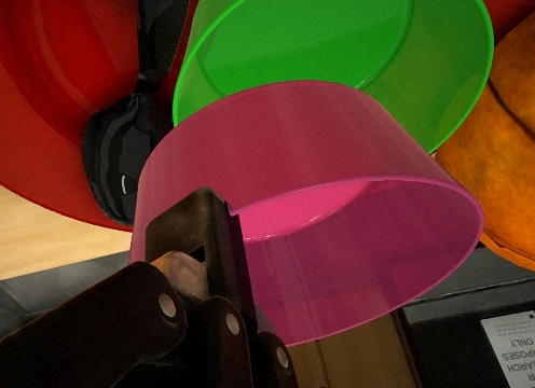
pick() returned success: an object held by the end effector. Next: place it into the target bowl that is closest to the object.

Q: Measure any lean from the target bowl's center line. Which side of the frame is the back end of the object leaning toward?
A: Right

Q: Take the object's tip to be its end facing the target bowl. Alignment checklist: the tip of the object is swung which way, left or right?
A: left

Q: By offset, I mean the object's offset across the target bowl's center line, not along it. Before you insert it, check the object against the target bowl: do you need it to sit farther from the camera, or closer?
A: Closer

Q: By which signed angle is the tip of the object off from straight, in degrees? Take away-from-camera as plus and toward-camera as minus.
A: -5°

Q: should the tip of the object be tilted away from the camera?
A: yes

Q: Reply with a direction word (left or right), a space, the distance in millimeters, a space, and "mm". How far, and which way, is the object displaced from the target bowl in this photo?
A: left 31 mm

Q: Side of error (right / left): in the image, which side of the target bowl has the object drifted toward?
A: Left

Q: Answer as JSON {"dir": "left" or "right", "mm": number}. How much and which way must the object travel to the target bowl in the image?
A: {"dir": "right", "mm": 31}
